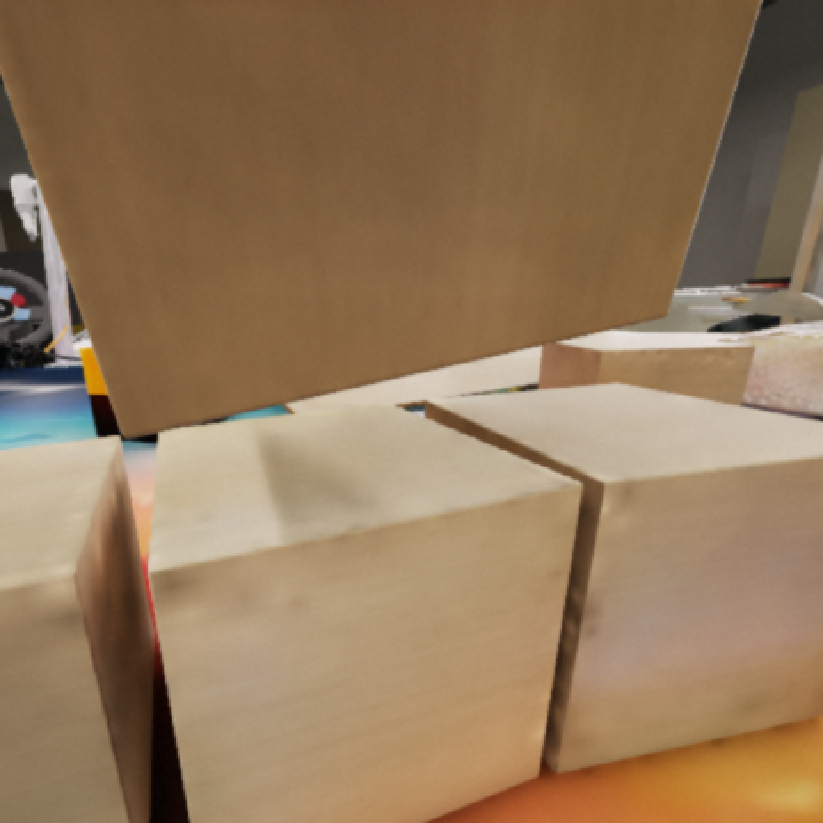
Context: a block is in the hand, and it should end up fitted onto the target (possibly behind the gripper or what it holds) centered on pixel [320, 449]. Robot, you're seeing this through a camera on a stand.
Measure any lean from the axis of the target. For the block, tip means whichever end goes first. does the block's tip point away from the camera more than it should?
yes
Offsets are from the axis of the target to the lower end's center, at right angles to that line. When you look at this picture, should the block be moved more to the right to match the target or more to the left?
left
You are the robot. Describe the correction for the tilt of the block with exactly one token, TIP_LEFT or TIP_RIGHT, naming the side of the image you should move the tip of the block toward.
TIP_LEFT
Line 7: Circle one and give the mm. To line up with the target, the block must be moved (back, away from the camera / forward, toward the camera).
Back, away from the camera, 7.8 mm
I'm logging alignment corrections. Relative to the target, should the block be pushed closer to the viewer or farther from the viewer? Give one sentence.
It should be pushed farther from the viewer.
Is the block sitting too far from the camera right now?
No
